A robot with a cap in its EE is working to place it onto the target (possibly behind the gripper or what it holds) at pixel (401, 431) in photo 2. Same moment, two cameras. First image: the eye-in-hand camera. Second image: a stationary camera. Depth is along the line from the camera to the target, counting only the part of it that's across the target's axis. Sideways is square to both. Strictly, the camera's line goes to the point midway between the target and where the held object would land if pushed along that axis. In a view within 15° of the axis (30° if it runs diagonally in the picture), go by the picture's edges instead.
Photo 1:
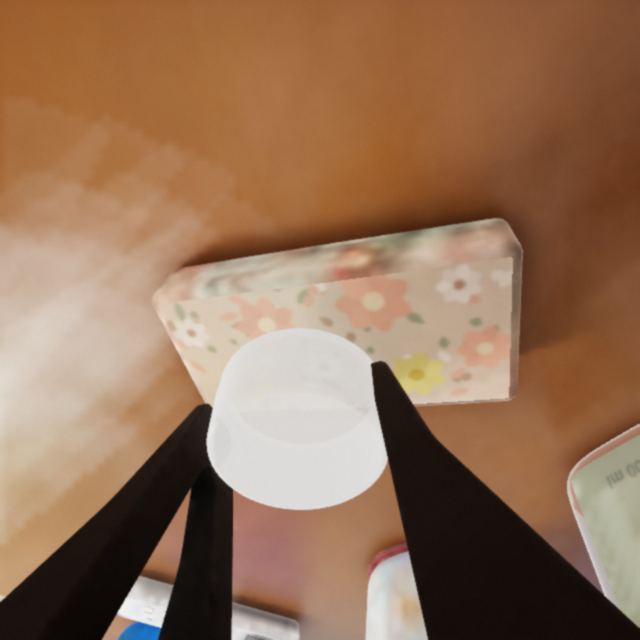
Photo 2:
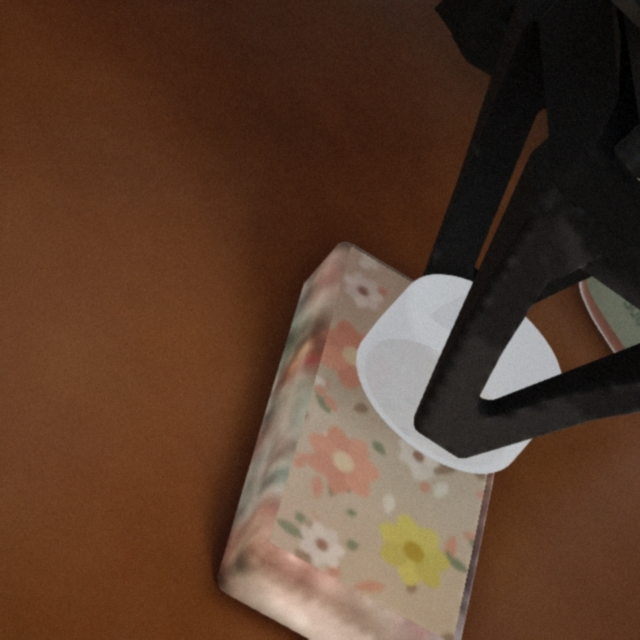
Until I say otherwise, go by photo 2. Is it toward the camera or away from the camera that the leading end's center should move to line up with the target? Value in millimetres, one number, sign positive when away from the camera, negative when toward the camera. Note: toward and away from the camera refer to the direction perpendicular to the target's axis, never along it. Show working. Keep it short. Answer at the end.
Photo 2: leading end at (436, 401), target at (401, 431)
Photo 1: leading end at (302, 394), target at (334, 352)
Let g be the gap along the axis, d the offset away from photo 2's camera, and s the offset to the right in photo 2
s ≈ 0.8 mm
In photo 2 it looks 10.5 mm out along the axis: 0.76 g + 0.65 d = 10.5
In photo 1 it looks -6.5 mm across the axis (right is positive): 1.0 d - 0.02 s = -6.5
Solving: g = 19.4 mm, d = -6.5 mm
=> 6.5
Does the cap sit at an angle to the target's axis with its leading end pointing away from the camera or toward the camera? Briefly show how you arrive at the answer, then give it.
Leading end at (436, 401)
10 mm back along its center line: (460, 371)
If it were straight, that would be at (461, 376)
The difference has a component of 3.6 px away from the camera
At about 2.75 px/mm, that's 3.6 / 2.75 = 1.3 mm
Its rear end leans asin(1.3 / 10) = 7° that way, so its leading end points toward the camera
=> Toward
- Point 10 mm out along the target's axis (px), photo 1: (330, 374)
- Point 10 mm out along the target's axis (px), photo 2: (424, 408)
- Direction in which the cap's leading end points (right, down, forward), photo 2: [-0.51, 0.68, 0.53]
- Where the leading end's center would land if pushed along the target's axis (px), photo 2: (391, 446)
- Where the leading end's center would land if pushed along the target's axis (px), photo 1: (313, 350)
